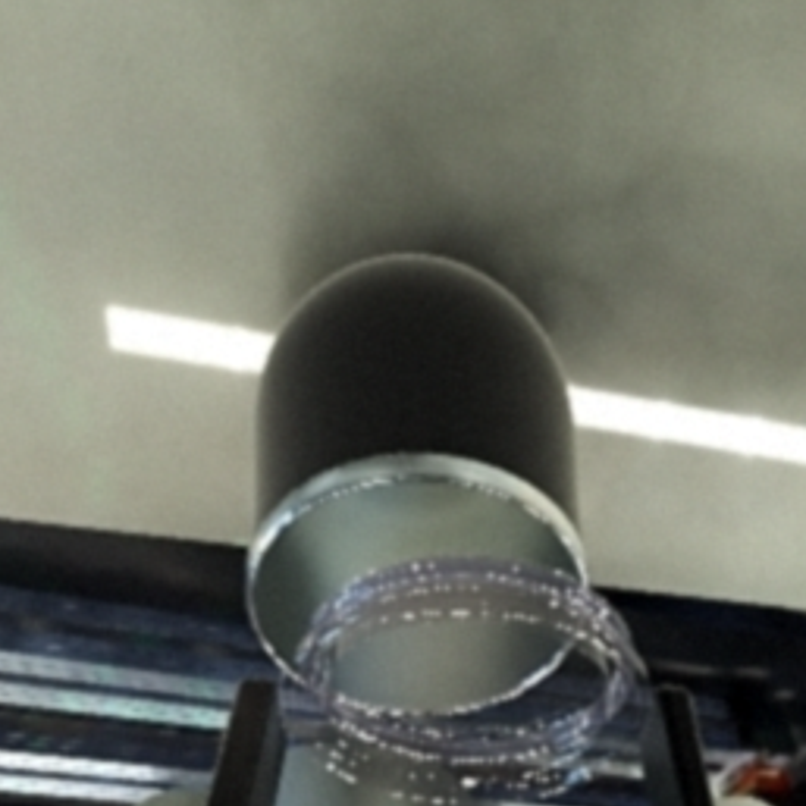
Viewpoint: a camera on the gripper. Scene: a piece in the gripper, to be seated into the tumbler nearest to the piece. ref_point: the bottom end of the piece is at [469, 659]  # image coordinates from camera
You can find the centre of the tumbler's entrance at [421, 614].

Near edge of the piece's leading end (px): [467, 550]
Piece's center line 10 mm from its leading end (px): [468, 696]
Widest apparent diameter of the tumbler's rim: 328 px
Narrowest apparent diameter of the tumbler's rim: 229 px
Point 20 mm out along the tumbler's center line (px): [423, 681]
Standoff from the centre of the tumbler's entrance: 13.6 mm
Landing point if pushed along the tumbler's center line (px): [466, 614]
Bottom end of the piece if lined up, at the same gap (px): [422, 659]
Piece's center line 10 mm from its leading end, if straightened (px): [472, 694]
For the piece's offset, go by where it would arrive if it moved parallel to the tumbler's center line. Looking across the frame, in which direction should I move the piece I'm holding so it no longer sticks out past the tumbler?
To the left.
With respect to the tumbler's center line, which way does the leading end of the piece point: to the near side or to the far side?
Near side
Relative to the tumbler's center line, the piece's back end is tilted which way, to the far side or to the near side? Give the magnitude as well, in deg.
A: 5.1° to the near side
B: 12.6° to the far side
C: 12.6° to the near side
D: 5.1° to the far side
D
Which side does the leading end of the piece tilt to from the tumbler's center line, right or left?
Right
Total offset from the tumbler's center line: 10.3 mm
